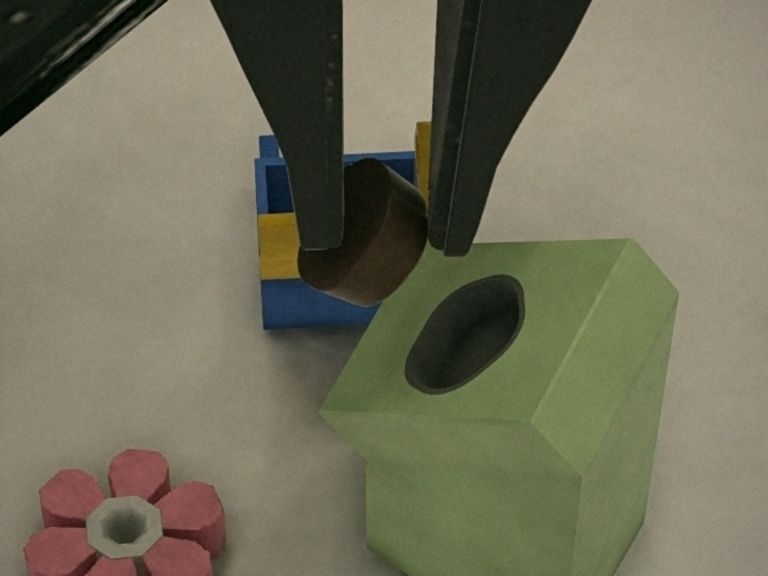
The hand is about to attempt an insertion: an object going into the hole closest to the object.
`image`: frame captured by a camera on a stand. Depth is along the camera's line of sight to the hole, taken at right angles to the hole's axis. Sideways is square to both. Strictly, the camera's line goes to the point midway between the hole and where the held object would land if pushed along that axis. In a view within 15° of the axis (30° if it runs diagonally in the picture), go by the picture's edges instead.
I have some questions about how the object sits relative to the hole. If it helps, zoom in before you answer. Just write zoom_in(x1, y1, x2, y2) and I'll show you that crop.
zoom_in(350, 140, 670, 460)
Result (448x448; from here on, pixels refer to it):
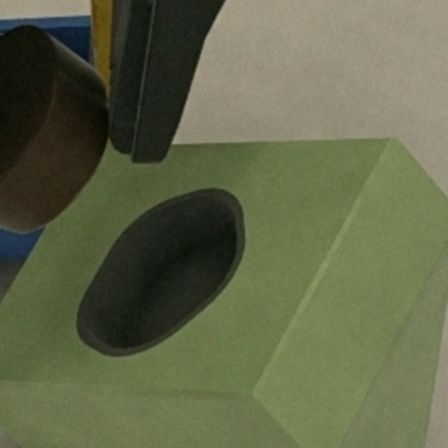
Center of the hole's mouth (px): (161, 271)
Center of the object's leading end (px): (73, 162)
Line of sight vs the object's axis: 57.8°
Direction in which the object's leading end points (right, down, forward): [0.75, 0.40, 0.53]
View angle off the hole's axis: 56.8°
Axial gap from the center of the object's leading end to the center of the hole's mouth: 26.7 mm
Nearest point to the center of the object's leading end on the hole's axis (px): (56, 158)
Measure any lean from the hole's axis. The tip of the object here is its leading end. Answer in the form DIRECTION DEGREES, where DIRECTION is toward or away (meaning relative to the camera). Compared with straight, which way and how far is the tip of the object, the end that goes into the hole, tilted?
away 2.8
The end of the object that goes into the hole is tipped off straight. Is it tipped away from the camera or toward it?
away
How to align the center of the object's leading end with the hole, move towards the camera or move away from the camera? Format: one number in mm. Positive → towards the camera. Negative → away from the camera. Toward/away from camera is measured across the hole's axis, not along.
-4.0
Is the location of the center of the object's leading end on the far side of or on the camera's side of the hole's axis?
Camera's side
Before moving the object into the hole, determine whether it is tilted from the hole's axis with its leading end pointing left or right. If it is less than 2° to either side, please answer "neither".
Right
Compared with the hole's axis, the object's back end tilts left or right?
Left
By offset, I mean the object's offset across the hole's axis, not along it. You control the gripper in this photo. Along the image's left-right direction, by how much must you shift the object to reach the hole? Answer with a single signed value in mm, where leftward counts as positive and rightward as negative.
+1.4 mm
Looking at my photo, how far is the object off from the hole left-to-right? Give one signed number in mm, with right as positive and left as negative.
+1.4 mm
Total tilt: 15.7°
